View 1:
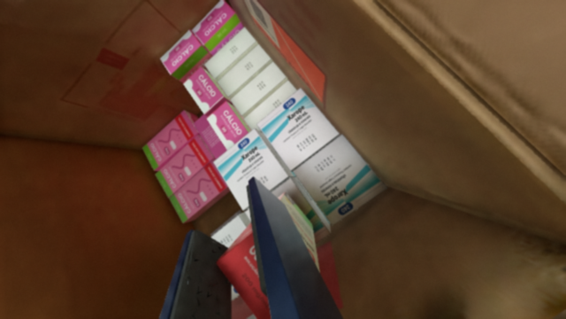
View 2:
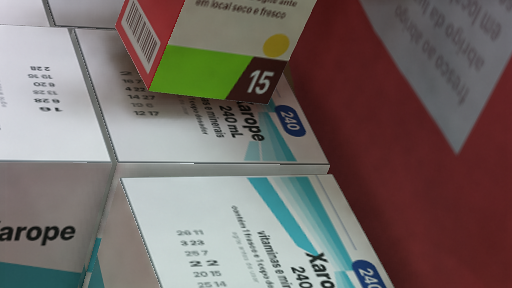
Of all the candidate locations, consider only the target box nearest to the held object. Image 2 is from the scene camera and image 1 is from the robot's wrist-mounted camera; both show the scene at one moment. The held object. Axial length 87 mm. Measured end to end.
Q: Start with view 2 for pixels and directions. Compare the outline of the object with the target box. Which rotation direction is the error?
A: Counterclockwise

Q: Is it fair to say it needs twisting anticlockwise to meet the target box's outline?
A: No

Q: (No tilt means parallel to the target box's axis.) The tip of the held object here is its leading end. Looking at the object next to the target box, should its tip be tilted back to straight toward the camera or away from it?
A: Its tip should be tilted back away from the camera.

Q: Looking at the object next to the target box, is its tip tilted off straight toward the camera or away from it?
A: Its tip is tilted off toward the camera.

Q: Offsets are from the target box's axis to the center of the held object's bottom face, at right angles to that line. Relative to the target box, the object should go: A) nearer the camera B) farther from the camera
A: A

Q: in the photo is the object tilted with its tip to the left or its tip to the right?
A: left

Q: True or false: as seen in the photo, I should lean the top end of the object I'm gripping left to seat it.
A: True

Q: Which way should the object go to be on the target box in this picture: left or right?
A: right

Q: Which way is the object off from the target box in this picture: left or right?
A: left

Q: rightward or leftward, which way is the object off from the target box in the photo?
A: leftward
